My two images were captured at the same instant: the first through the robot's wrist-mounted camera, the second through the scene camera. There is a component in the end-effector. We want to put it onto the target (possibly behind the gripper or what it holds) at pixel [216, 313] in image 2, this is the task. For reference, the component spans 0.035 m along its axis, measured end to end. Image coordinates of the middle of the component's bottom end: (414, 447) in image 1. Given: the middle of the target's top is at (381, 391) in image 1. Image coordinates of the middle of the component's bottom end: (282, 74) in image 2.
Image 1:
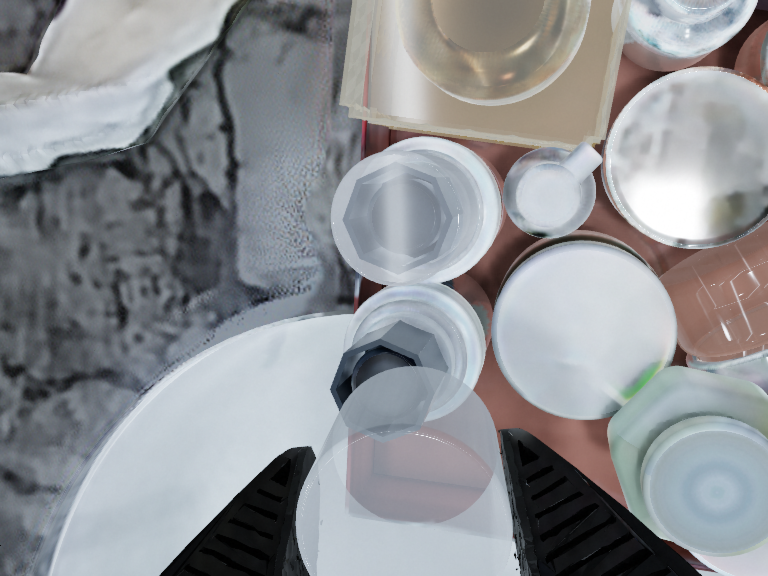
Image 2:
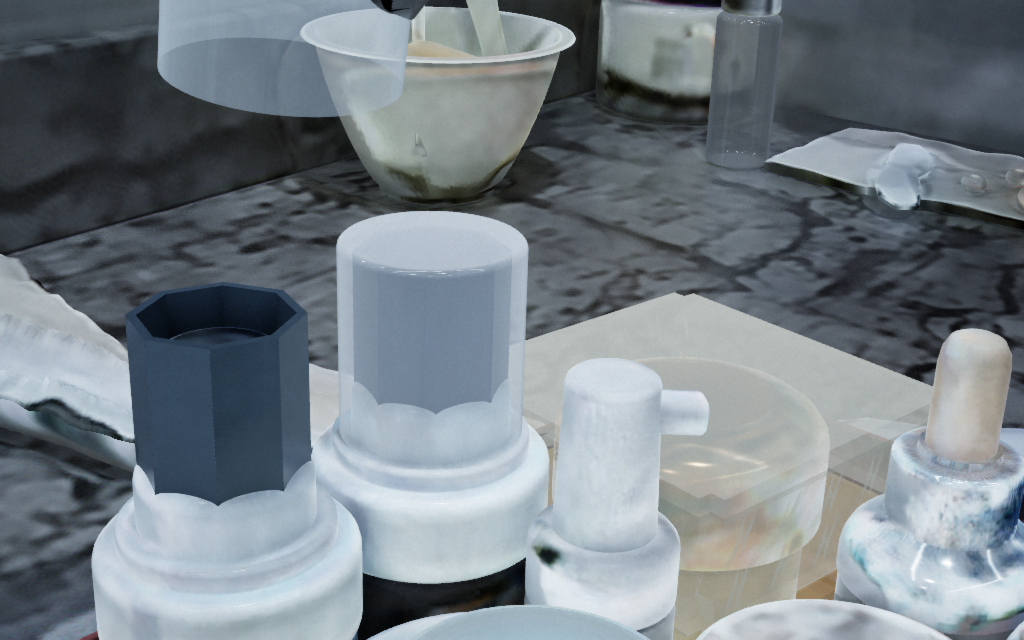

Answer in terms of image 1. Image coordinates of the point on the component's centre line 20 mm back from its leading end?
(408, 489)
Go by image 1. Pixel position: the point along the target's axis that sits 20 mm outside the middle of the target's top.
(360, 417)
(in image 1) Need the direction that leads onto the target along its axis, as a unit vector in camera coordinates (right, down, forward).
[0.22, -0.14, 0.97]
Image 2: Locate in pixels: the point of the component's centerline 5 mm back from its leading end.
(284, 37)
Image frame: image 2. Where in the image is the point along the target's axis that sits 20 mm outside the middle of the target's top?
(209, 181)
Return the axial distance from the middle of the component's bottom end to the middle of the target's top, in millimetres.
37.4
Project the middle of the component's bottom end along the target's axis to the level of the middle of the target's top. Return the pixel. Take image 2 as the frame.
(290, 340)
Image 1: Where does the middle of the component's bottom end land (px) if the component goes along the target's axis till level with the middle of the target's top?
(442, 392)
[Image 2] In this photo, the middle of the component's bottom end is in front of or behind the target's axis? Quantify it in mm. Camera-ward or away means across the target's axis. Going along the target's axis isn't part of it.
11.0 mm in front
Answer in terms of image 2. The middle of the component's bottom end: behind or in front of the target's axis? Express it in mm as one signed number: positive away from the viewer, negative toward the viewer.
-11.0
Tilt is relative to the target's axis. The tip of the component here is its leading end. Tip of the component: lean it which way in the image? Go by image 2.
Right
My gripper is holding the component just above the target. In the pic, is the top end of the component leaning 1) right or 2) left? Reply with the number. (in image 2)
1
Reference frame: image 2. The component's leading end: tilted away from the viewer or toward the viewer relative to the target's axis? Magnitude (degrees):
5° away
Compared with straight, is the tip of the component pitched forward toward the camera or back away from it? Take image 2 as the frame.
The tip is pitched back away from the camera.
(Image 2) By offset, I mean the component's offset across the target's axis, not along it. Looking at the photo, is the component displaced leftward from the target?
No
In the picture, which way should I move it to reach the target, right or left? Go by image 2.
left
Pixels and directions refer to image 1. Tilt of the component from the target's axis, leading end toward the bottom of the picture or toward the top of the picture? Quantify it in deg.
1° down
